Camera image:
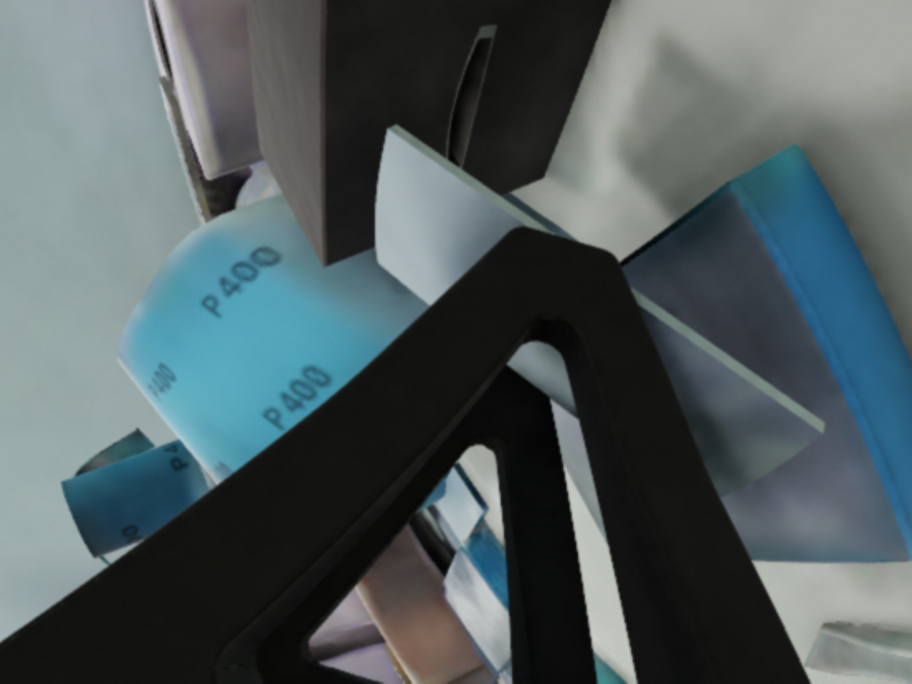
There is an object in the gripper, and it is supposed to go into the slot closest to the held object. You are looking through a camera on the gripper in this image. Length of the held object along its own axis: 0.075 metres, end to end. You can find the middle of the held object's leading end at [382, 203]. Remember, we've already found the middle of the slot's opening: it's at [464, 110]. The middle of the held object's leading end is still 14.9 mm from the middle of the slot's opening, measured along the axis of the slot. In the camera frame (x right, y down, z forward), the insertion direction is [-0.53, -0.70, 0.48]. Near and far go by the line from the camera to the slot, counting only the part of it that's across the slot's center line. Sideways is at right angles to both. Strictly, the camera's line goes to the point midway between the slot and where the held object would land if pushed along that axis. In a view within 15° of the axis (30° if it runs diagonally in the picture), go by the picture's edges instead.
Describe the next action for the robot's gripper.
Tilt the object's rear end 16° left and 8° towards the camera, pivoting on its leading end. Move the object 22.7 mm right and 14.6 mm away from the camera. Then slide it straight in.
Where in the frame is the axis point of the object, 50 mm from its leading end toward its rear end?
[627, 384]
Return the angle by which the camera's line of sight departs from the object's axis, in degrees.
64°
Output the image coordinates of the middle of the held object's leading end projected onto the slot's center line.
[506, 158]
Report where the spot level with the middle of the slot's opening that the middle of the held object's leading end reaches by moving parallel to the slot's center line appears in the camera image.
[344, 147]
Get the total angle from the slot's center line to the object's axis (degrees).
18°
